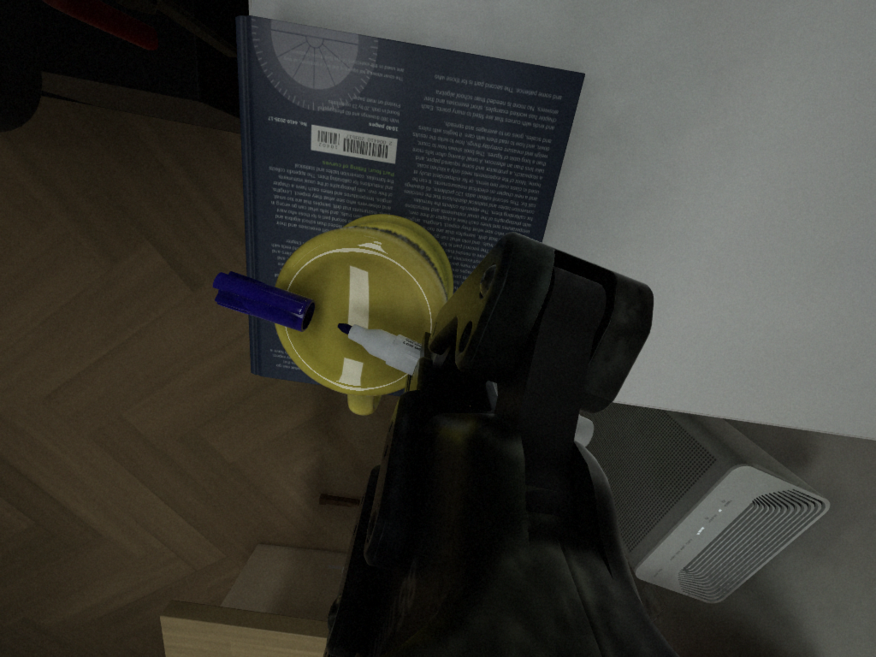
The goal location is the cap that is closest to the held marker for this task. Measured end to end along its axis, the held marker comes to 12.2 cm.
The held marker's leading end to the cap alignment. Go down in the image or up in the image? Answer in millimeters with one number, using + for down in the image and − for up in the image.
0.3
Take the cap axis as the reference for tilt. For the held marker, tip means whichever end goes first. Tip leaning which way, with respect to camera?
Away from the camera.
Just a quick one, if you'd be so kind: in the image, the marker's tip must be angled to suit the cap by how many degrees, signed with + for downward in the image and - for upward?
+5.2°
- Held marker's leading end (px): (337, 324)
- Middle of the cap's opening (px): (308, 316)
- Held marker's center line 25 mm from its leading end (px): (386, 346)
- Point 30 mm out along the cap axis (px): (371, 337)
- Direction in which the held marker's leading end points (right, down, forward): [-0.92, -0.39, 0.08]
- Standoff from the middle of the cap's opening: 13.2 mm
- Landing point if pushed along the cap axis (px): (309, 315)
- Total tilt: 12.5 deg
